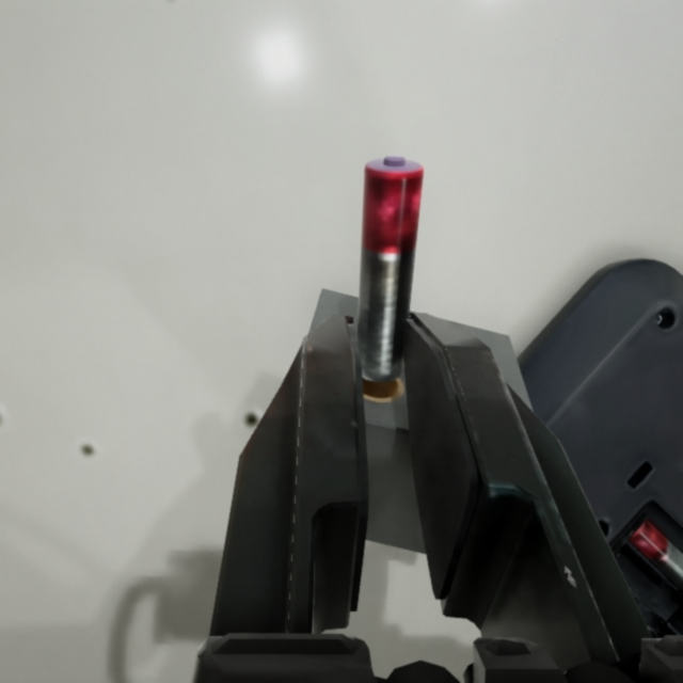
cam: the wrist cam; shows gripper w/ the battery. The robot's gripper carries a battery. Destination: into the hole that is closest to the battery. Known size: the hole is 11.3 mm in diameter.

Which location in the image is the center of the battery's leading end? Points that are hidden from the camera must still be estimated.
[379, 370]

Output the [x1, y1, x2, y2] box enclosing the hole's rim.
[349, 365, 398, 398]

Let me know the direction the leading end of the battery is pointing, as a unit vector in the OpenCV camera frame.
[-0.02, 0.85, 0.53]

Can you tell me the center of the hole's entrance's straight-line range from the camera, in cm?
11.8 cm

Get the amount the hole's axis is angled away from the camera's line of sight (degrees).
54

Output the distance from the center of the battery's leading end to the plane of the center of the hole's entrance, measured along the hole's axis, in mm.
4.3

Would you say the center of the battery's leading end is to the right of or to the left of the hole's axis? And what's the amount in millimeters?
0.4 mm right

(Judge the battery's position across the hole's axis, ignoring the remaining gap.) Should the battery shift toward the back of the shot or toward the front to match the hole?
Toward the back

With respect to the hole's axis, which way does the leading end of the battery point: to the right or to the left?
Right
